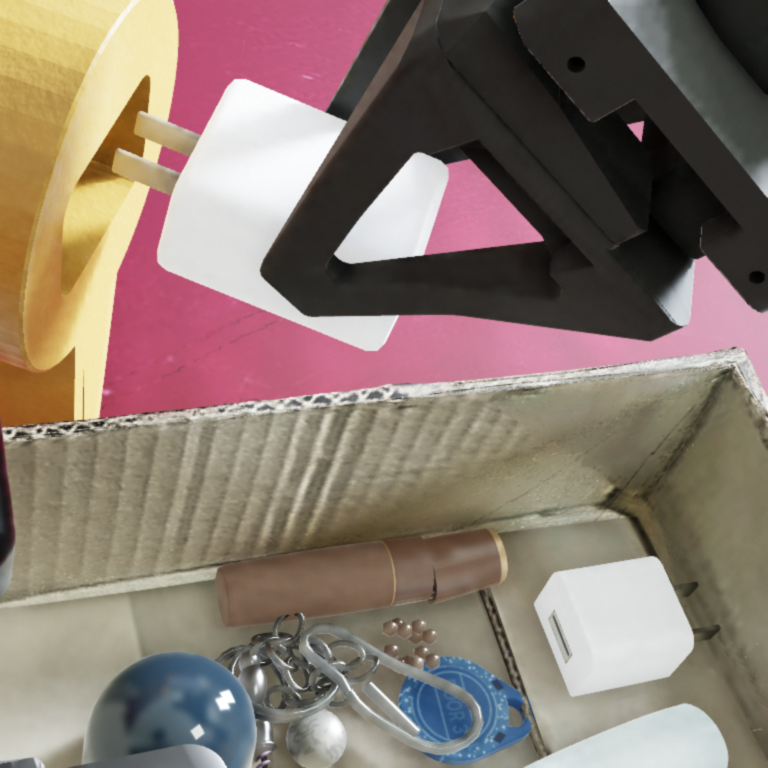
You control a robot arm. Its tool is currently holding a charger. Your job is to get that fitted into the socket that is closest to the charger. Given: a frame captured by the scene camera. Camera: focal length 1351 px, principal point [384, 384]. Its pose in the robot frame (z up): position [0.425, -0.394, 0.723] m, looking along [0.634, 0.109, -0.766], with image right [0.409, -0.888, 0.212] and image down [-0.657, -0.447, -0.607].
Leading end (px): [125, 140]
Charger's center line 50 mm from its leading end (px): [350, 232]
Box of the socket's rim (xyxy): [59, 61, 152, 309]
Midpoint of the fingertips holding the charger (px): [309, 221]
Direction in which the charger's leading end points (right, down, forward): [-0.93, -0.37, -0.08]
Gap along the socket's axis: 1.5 mm
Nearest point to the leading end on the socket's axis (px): [113, 187]
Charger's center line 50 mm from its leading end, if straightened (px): [355, 220]
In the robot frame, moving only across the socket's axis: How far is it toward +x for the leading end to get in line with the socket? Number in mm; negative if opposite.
-4.7
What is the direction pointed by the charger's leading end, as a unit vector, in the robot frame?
[-0.18, 0.98, 0.09]
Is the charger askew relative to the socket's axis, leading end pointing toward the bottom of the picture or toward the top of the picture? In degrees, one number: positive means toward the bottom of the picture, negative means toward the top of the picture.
-3.0
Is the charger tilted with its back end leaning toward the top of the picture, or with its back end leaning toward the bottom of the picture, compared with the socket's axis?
Down
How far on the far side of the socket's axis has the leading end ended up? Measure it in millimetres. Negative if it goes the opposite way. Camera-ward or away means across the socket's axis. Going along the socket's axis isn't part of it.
-3.2
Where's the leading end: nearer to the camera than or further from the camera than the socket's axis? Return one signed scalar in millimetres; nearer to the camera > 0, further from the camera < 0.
3.2
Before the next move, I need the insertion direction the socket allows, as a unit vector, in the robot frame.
[-0.17, 0.99, 0.00]
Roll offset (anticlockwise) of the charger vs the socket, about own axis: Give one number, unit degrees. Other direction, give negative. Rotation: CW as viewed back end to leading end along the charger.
-0.8
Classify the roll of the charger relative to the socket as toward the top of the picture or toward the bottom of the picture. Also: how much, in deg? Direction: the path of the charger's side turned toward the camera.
Up, 0.8°
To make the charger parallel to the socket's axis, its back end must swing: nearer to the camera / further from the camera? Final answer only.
Nearer
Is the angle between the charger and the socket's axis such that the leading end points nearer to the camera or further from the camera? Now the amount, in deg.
Nearer, 4.4°
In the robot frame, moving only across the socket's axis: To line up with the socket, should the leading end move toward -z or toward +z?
-z
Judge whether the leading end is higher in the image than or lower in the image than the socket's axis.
Higher
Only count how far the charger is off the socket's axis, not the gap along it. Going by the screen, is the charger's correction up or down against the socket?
The correction is down on the screen.
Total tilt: 5.3°
